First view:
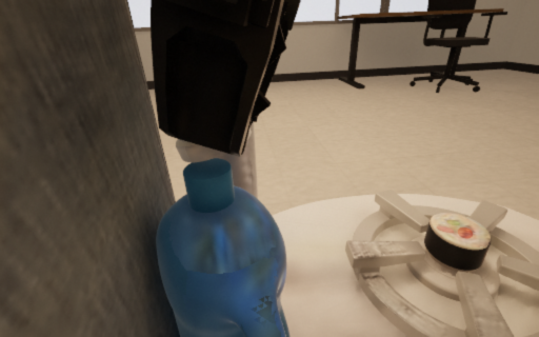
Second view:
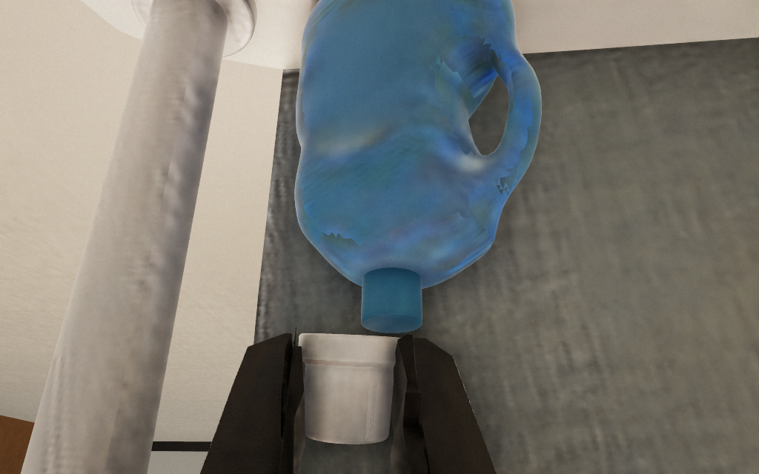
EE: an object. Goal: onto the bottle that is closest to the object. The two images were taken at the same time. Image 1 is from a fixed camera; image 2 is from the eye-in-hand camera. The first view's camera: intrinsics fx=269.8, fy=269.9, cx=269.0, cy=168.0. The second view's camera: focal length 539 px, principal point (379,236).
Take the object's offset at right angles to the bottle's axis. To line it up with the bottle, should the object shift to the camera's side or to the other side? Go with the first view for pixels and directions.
the camera's side

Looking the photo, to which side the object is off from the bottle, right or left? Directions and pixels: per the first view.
Right

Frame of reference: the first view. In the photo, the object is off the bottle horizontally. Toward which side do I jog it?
The left side

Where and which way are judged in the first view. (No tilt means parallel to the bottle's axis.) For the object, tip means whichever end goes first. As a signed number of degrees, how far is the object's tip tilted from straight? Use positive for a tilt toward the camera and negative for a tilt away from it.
+5°

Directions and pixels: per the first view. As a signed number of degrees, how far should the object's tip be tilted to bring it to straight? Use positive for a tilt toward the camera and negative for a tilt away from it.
-5°

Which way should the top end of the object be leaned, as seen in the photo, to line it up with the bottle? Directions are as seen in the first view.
Right

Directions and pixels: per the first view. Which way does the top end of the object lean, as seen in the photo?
Left

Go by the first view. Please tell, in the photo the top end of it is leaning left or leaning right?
left
